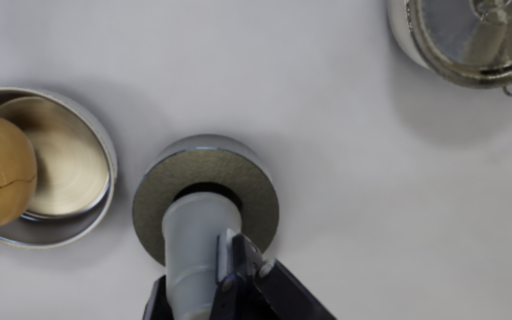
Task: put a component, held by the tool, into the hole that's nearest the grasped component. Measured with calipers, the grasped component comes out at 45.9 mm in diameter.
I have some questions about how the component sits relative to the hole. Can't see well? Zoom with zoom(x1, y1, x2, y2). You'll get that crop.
zoom(80, 130, 270, 320)
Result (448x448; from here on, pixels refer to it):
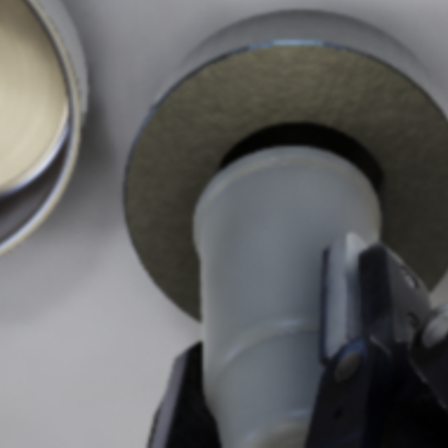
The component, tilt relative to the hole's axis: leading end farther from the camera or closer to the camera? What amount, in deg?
11° closer
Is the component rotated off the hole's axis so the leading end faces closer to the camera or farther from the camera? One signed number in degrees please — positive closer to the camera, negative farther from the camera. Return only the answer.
11
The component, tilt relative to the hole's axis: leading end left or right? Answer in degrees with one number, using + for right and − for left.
-7
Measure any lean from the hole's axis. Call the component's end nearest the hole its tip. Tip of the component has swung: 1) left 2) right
1
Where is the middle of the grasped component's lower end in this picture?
(288, 218)
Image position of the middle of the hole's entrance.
(299, 205)
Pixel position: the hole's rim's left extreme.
(207, 197)
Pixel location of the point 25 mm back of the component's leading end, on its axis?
(293, 289)
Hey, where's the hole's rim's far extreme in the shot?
(291, 283)
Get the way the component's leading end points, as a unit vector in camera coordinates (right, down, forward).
[-0.17, -0.50, 0.85]
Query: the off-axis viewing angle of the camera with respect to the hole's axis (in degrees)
28
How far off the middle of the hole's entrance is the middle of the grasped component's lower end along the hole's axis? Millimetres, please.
7 mm
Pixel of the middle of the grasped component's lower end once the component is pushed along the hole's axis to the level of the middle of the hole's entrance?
(289, 205)
